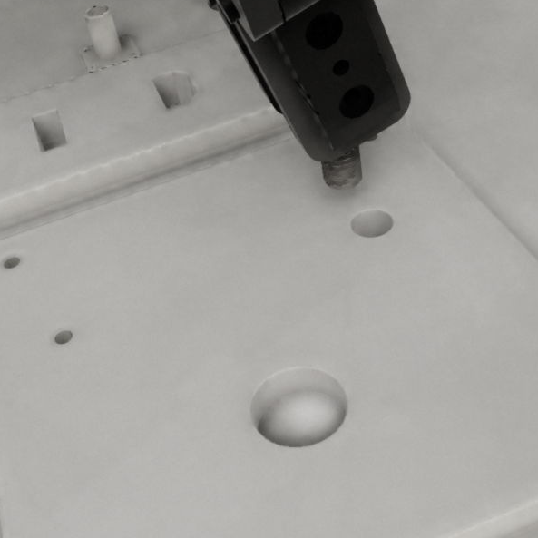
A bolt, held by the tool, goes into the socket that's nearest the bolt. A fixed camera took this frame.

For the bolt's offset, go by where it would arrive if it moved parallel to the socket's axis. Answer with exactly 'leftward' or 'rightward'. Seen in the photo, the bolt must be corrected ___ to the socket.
rightward

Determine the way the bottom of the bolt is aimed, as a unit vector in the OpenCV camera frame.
[0.18, 0.75, 0.64]

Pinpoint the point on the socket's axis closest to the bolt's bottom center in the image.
(367, 185)

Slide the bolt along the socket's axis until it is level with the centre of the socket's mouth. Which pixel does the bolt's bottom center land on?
(347, 214)

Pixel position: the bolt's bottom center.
(342, 177)

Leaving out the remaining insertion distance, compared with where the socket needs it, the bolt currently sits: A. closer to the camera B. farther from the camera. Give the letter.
B

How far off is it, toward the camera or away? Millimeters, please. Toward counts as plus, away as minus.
-3.5 mm

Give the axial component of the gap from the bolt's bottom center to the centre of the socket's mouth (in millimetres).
10.5 mm

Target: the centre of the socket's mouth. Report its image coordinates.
(371, 222)

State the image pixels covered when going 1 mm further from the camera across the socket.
3.1

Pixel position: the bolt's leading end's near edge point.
(344, 189)

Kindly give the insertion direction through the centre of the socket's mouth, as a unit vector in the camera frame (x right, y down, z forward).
[0.19, 0.75, 0.63]

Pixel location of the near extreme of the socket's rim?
(373, 236)

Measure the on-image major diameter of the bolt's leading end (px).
39 px

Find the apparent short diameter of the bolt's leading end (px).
24 px
